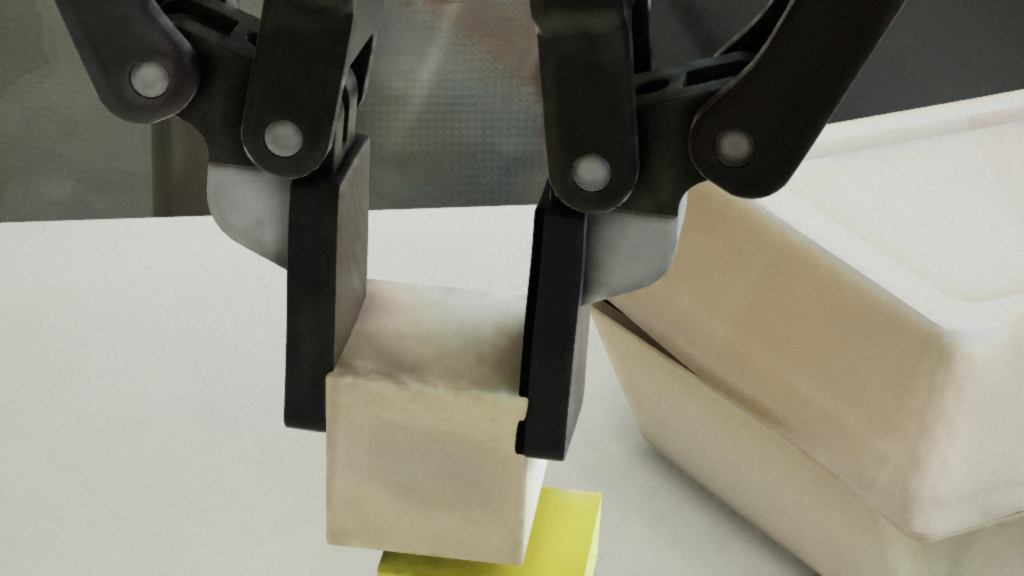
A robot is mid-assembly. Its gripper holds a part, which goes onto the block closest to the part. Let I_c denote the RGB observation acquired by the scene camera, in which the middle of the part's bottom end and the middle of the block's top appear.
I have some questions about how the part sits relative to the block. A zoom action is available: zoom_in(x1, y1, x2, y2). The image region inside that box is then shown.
zoom_in(170, 36, 710, 576)
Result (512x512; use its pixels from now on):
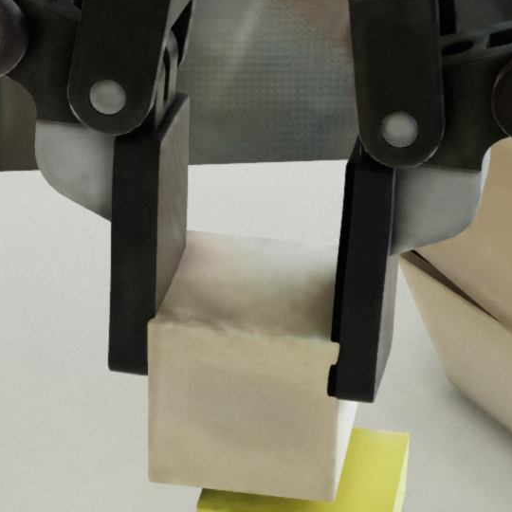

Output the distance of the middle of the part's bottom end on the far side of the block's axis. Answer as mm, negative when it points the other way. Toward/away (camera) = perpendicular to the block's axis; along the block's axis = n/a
1

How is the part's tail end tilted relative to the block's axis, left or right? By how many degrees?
1 degree left

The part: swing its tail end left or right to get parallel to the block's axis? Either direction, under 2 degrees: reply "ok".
ok

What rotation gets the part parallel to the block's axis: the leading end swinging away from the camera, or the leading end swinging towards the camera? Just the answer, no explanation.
Towards

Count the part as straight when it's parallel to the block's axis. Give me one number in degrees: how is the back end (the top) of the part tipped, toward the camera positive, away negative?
+4°

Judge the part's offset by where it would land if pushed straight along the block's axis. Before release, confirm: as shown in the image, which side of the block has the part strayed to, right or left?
Left

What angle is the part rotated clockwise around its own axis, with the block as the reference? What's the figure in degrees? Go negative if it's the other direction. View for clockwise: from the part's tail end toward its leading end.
0

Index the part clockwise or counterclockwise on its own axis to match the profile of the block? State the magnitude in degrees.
0 degrees

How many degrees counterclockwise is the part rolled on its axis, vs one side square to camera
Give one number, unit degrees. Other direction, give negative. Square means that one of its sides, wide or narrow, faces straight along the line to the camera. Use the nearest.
-9

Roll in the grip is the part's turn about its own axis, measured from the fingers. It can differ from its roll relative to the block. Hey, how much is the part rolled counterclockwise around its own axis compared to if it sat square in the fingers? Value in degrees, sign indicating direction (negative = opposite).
1

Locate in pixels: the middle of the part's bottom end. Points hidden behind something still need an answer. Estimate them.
x=256, y=441

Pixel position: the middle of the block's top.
x=306, y=468

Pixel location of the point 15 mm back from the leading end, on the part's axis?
x=258, y=359

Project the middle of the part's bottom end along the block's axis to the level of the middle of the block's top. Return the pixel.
x=255, y=464

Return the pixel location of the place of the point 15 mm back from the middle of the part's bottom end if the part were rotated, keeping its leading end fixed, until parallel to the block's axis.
x=259, y=356
